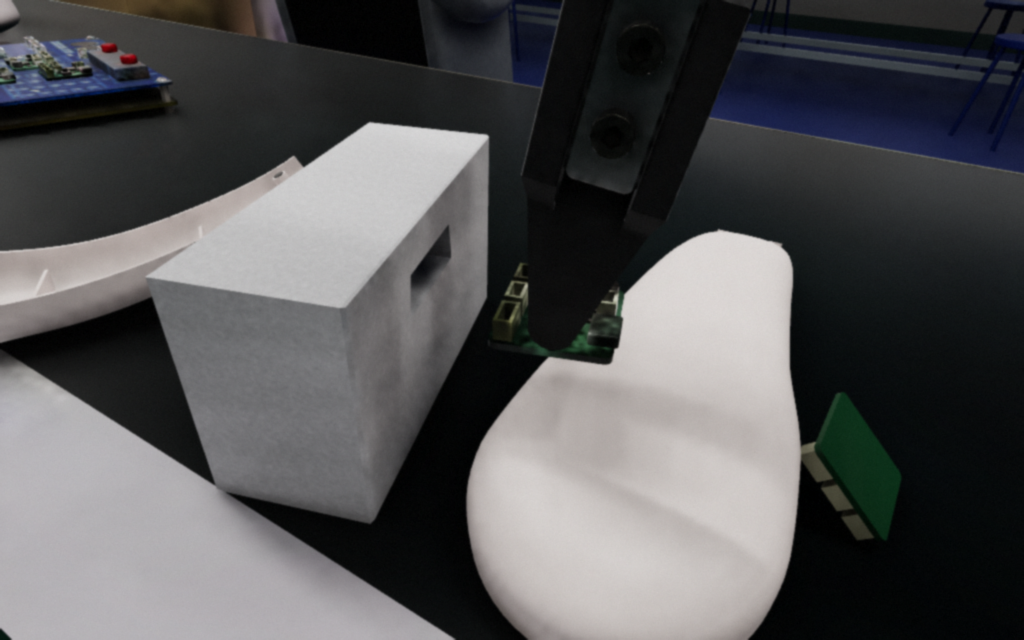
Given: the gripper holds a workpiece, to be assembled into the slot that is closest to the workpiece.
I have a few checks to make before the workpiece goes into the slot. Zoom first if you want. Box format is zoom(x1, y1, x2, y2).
zoom(240, 30, 730, 520)
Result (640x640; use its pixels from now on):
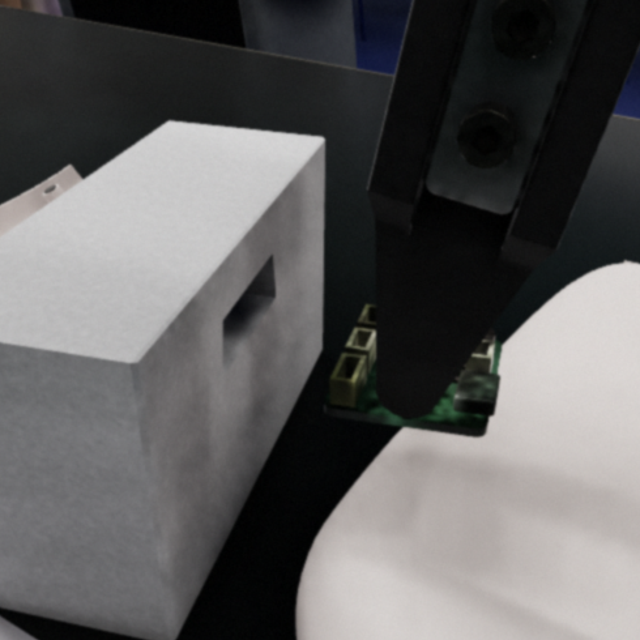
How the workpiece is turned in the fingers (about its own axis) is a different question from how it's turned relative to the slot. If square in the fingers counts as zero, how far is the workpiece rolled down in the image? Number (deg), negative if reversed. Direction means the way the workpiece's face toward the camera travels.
1
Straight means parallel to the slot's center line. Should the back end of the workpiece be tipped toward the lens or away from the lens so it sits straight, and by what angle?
Away from the lens, 2°
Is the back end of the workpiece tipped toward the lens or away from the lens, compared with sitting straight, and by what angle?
Toward the lens, 2°
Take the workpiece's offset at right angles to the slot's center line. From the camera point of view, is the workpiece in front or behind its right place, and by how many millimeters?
In front, 17.8 mm
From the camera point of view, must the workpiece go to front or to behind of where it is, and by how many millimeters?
To behind, 17.8 mm
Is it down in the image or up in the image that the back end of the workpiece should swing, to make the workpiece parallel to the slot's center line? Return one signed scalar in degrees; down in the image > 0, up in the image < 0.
1
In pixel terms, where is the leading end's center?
[342, 353]
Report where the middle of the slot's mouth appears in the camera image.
[250, 309]
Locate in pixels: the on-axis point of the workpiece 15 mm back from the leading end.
[441, 366]
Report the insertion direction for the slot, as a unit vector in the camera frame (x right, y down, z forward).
[-0.97, -0.15, 0.17]
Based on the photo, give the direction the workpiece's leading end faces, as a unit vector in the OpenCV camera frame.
[-0.97, -0.13, 0.20]
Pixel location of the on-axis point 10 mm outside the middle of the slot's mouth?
[305, 317]
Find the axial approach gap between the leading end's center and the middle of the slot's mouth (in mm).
20.9
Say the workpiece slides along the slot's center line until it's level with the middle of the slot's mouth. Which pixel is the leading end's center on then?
[211, 334]
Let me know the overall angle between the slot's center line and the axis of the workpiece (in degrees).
2
